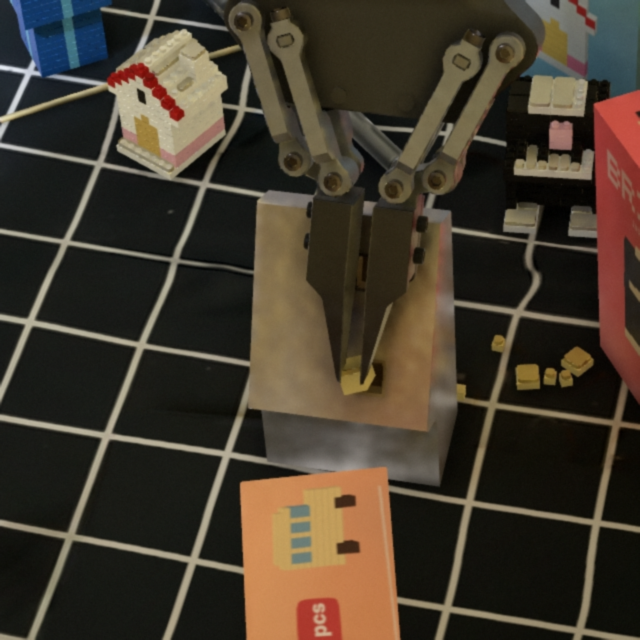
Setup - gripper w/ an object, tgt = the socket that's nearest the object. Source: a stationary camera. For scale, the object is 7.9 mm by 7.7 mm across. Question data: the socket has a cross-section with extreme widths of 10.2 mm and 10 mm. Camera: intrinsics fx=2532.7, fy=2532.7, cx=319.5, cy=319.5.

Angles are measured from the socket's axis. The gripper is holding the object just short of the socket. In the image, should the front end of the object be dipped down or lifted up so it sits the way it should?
down
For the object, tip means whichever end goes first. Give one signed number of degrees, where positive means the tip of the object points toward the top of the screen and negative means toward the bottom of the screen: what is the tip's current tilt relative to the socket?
5
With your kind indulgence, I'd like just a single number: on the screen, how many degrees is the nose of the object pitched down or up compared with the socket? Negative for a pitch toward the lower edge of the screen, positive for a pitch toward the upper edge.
+5°
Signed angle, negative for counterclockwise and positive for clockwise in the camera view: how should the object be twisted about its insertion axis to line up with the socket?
21°
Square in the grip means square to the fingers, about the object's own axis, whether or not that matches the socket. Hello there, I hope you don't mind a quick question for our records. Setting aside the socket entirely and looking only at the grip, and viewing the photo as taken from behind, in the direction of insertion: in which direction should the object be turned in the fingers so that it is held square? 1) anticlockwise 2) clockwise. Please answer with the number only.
2
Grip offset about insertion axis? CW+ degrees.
-23°
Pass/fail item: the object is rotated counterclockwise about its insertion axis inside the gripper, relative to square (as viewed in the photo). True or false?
True
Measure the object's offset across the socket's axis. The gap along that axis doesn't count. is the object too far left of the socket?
yes
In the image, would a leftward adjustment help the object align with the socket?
No
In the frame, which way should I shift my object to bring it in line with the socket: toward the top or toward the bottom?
bottom
